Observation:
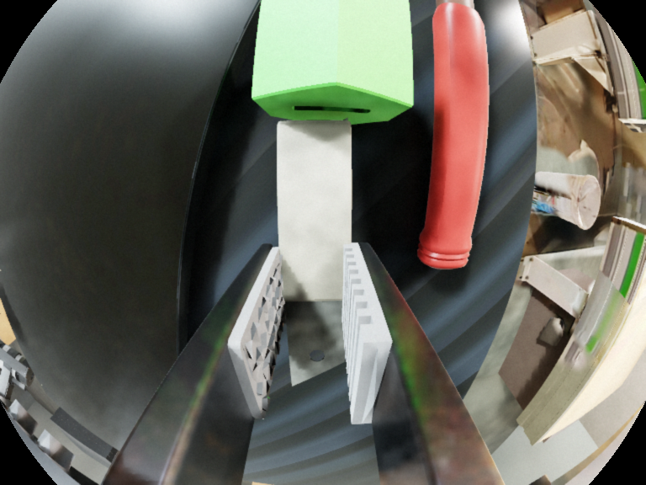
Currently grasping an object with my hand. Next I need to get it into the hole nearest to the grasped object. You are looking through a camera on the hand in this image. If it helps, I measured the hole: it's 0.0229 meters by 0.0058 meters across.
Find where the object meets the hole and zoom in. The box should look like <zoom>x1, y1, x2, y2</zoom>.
<zoom>130, 90, 470, 430</zoom>
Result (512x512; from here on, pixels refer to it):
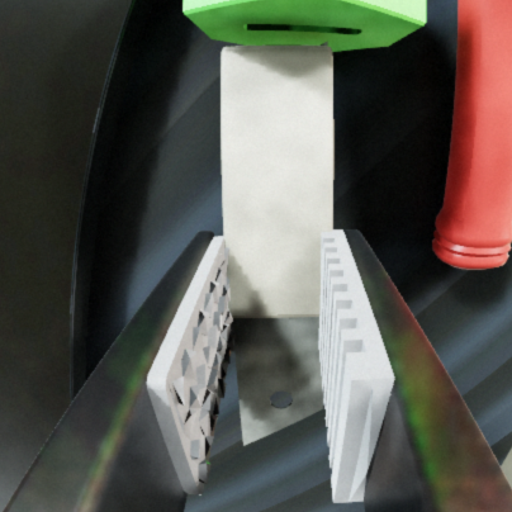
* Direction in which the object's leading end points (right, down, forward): [0.02, -0.98, -0.19]
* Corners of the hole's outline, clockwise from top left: [242, 24], [363, 29], [358, 35], [245, 30]
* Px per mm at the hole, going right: 5.1
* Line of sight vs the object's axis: 72 deg
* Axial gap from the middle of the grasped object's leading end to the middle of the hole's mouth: 3.7 mm
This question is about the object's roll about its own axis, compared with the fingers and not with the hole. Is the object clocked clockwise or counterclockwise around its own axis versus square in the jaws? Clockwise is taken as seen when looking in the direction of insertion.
Clockwise
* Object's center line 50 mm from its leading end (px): [274, 310]
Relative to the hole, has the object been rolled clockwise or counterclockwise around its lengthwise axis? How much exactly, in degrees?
Clockwise, 2 deg
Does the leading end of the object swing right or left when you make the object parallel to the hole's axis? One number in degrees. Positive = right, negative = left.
1
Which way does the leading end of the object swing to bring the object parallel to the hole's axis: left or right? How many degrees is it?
Right, 1 deg
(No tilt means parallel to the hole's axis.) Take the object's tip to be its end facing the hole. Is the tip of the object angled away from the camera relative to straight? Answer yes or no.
yes
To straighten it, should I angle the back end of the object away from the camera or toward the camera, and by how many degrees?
Away from the camera, 7 degrees
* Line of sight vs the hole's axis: 77 deg
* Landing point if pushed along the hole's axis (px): [279, 20]
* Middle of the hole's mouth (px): [302, 28]
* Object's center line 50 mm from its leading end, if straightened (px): [272, 296]
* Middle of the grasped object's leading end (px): [278, 39]
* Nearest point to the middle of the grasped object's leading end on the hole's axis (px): [302, 46]
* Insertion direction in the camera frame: [0.03, -0.95, -0.31]
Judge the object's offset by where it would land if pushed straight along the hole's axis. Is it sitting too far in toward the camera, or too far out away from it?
Too far in toward the camera
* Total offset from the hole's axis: 7.7 mm
